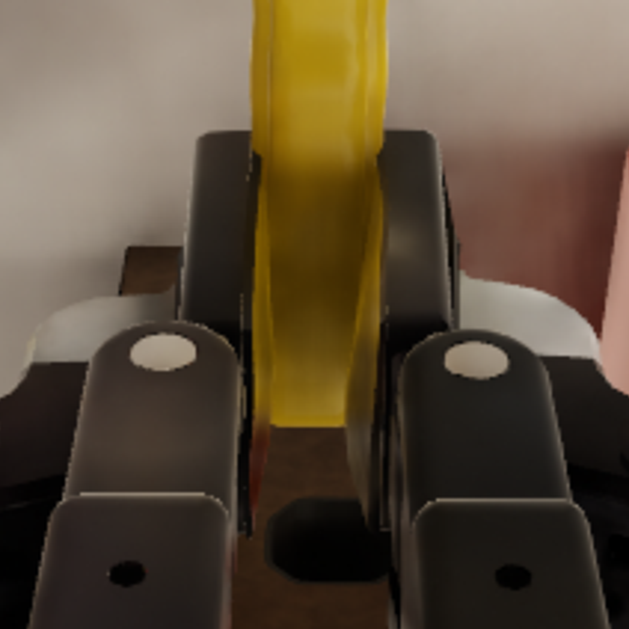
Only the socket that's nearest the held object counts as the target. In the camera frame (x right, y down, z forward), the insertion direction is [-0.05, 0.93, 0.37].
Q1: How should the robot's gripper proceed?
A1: Swing the held object's rear end 6° toward the camera, pivoting on its leading end. Shift the held object 3.1 mm right. Then guide it straight in.
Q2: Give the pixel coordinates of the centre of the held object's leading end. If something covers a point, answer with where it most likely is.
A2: (311,406)
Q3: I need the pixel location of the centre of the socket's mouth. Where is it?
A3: (336,539)
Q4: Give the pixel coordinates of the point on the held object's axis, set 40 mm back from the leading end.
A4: (317,37)
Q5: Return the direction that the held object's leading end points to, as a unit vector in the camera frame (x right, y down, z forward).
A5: [-0.03, 0.96, 0.28]
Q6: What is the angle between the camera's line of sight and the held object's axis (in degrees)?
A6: 60°
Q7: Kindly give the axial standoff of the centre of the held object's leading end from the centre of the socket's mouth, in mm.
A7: 16.4 mm
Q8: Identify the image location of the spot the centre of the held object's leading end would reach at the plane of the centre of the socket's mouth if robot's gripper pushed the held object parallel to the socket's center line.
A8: (307,537)
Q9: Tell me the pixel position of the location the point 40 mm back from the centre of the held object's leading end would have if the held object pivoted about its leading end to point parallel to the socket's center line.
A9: (323,54)
